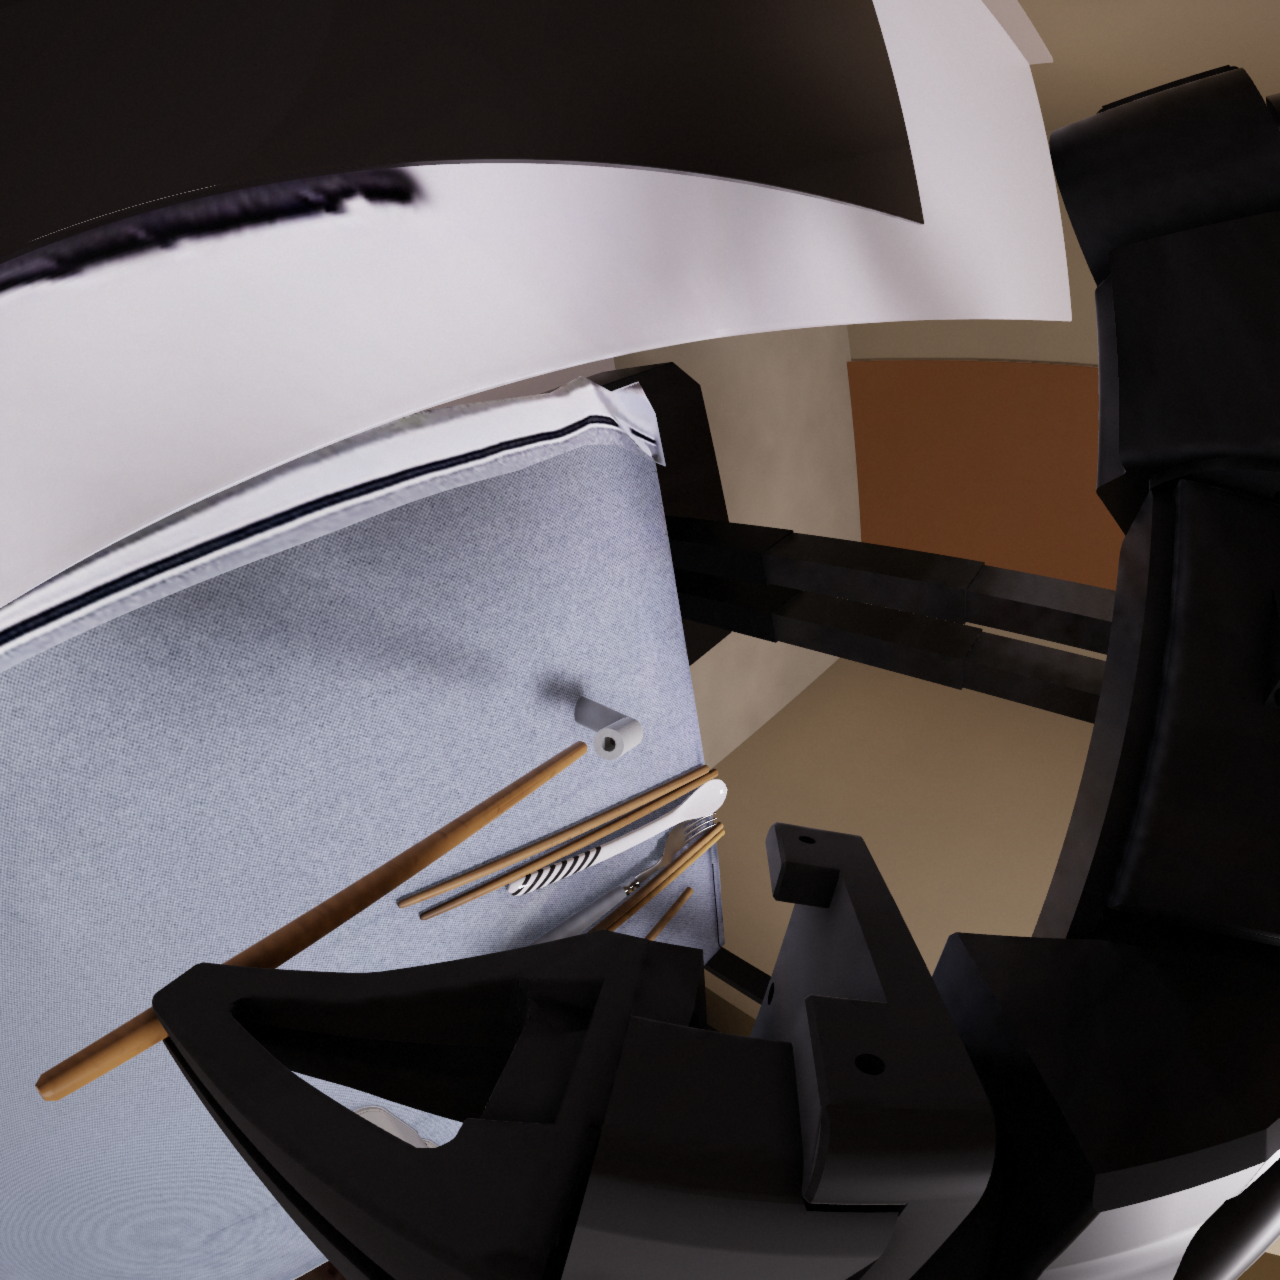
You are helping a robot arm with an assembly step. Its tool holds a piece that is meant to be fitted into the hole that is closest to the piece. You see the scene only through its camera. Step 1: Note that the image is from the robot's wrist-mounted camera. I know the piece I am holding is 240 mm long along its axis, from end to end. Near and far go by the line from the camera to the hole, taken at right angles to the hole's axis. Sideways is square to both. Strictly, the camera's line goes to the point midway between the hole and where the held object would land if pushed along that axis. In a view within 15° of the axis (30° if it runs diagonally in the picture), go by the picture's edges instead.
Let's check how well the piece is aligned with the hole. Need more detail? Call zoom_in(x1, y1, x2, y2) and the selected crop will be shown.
zoom_in(530, 690, 630, 790)
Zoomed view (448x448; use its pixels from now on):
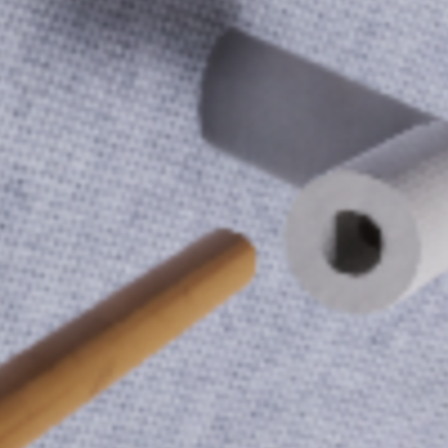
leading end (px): (228, 258)
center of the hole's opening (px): (351, 243)
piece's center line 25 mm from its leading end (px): (136, 321)
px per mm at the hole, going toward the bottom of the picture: 9.3
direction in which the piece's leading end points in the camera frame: [0.25, -0.07, 0.97]
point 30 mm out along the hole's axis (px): (244, 306)
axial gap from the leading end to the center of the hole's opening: 28.6 mm
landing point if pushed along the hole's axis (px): (332, 202)
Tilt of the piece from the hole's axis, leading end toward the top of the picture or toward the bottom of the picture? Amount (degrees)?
3° up
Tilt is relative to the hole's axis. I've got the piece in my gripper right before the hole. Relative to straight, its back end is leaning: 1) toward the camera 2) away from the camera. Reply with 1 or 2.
1
